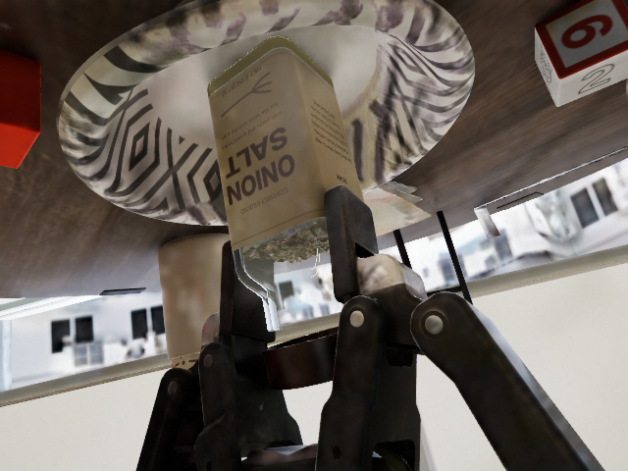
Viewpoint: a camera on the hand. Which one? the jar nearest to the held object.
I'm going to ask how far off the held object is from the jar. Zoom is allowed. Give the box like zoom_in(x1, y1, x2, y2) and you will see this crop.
zoom_in(230, 210, 460, 440)
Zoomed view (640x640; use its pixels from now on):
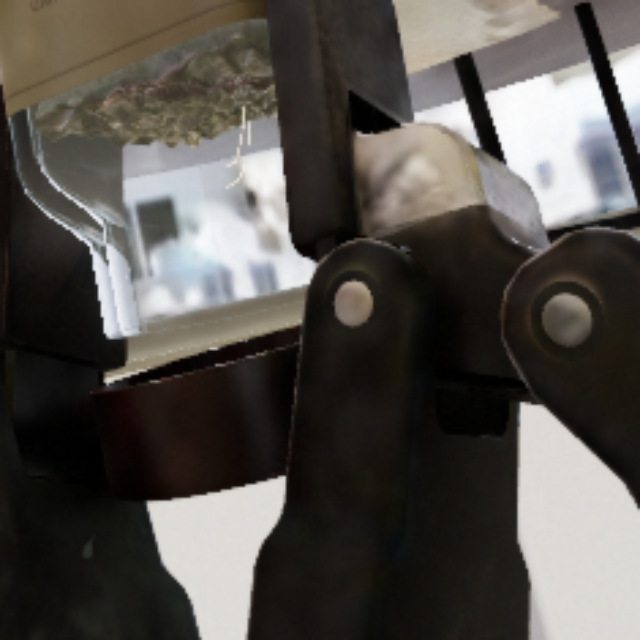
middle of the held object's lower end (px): x=261, y=342
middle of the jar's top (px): x=255, y=305
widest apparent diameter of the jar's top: 304 px
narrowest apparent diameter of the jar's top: 17 px
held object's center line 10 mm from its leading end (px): x=283, y=424
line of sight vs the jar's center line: 87°
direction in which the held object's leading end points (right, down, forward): [-0.26, -0.94, 0.20]
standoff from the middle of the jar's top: 4.7 mm
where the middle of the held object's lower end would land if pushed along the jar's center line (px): x=253, y=305
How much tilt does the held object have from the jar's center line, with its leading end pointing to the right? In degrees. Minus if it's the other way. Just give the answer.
-3
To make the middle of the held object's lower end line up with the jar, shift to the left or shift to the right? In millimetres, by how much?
0.2 mm right
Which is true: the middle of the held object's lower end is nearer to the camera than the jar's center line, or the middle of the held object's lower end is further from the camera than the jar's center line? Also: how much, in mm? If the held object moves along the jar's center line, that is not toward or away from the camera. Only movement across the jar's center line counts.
Unclear from this view: probably between 9.0 mm nearer and 19.0 mm further. A closer look or another angle would help.
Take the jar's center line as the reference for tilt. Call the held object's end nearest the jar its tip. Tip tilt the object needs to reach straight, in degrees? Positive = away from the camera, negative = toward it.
+4°
